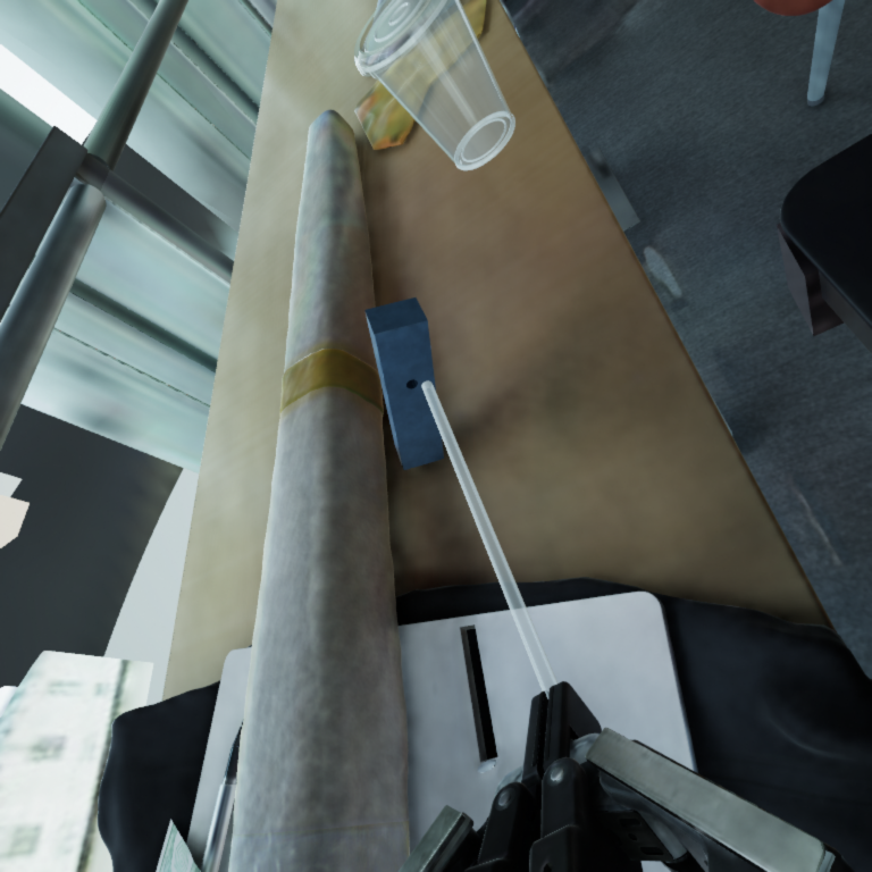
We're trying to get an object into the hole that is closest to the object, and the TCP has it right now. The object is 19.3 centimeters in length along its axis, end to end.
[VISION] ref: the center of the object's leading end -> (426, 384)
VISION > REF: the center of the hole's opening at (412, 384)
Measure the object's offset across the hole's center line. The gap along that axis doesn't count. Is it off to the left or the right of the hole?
right
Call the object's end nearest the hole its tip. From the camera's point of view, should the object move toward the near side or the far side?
Toward the far side.
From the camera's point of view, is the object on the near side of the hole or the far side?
The near side.
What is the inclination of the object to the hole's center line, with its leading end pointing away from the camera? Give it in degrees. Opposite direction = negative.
-1
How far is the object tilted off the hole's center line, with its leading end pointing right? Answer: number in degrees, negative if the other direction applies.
1
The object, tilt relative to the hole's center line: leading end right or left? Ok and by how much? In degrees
right, 1°
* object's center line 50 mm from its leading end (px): (454, 452)
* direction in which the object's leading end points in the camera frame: [-0.28, -0.71, 0.65]
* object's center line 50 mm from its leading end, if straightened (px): (456, 450)
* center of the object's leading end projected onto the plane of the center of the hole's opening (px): (422, 374)
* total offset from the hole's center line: 8.2 mm
